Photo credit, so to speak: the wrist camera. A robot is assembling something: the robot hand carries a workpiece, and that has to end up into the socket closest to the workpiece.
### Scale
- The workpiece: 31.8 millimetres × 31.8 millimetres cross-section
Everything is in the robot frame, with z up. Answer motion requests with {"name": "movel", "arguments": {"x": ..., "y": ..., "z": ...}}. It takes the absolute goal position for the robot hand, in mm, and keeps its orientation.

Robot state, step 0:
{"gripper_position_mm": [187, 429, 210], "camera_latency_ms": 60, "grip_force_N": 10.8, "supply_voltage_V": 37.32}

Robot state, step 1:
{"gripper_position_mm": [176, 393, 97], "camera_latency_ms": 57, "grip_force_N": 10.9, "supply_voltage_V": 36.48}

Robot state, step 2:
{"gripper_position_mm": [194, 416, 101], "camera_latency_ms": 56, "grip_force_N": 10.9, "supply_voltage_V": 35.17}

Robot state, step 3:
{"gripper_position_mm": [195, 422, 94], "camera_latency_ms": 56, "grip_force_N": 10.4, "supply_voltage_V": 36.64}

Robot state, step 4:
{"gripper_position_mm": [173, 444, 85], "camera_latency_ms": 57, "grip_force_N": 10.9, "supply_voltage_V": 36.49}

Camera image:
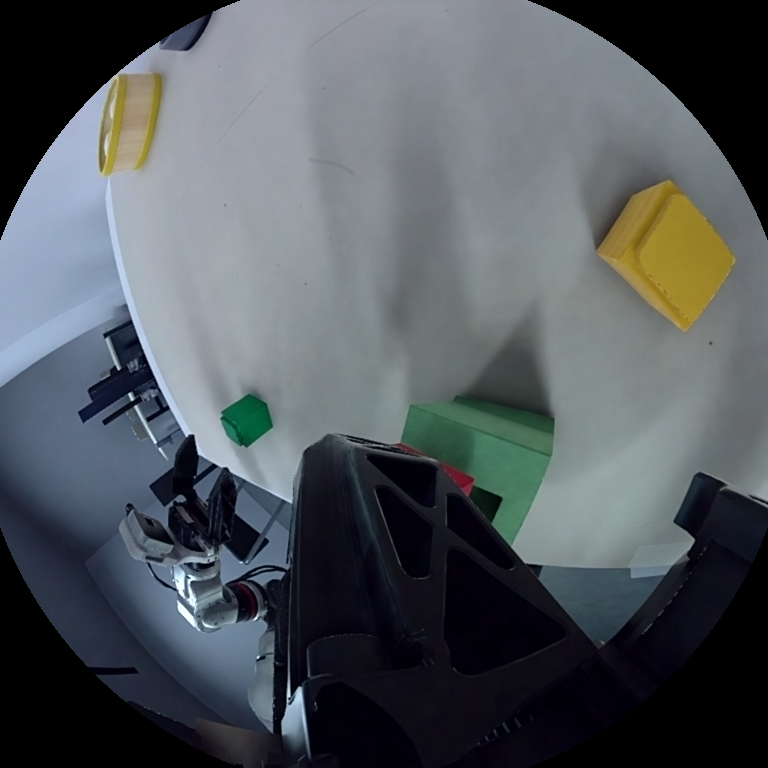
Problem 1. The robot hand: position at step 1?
[176, 393, 97]
